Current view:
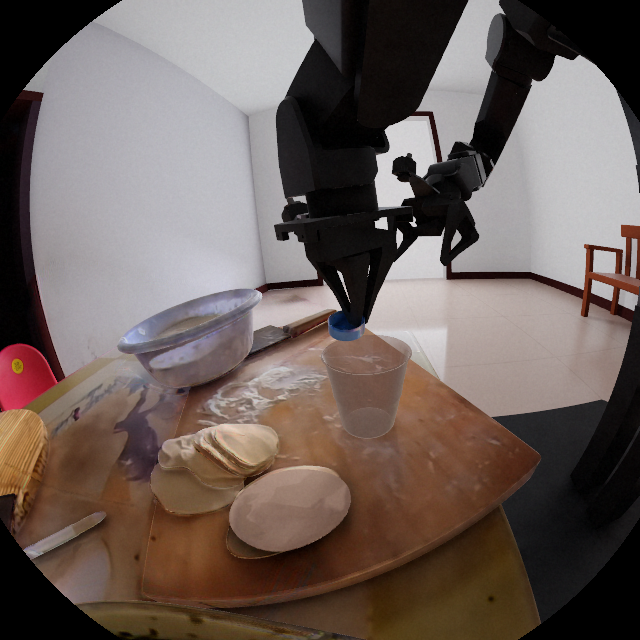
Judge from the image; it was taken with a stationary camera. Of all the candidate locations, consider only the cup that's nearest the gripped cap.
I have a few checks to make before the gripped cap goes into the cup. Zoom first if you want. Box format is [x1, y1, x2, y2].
[250, 240, 480, 470]
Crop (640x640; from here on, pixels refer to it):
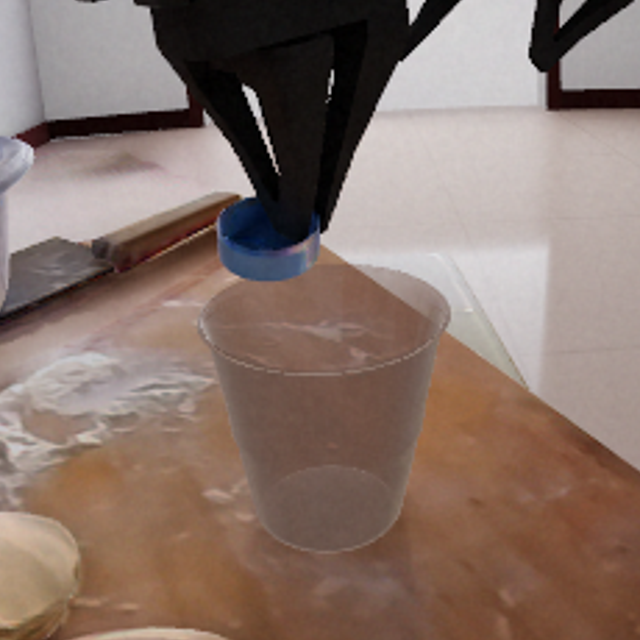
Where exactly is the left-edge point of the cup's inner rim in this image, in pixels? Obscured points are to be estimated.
(200, 317)
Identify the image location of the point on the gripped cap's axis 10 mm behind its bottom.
(268, 227)
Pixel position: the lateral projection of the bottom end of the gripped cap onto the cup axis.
(322, 288)
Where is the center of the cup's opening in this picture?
(323, 309)
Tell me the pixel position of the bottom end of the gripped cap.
(269, 252)
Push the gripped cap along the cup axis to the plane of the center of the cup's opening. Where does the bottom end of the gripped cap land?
(270, 271)
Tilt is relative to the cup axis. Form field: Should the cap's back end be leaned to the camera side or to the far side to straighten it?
The back end should be leaned 16° to the far side.
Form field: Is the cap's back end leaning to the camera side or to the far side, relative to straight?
The back end leans 16° to the camera side.
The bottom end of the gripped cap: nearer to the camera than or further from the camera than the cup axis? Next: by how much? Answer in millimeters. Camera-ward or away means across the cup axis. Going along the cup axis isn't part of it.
further, 32.8 mm
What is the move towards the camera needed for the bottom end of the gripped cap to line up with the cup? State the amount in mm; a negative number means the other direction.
+32.8
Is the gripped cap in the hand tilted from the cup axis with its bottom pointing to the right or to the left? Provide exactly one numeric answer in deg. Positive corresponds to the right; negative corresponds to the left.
-3
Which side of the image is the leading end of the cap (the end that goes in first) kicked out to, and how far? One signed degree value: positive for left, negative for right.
3°
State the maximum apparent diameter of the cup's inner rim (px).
247 px
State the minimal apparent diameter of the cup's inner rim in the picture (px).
105 px
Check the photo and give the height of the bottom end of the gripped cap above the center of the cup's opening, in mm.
6.8 mm
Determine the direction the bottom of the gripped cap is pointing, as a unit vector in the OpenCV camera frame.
[0.09, 0.84, 0.54]
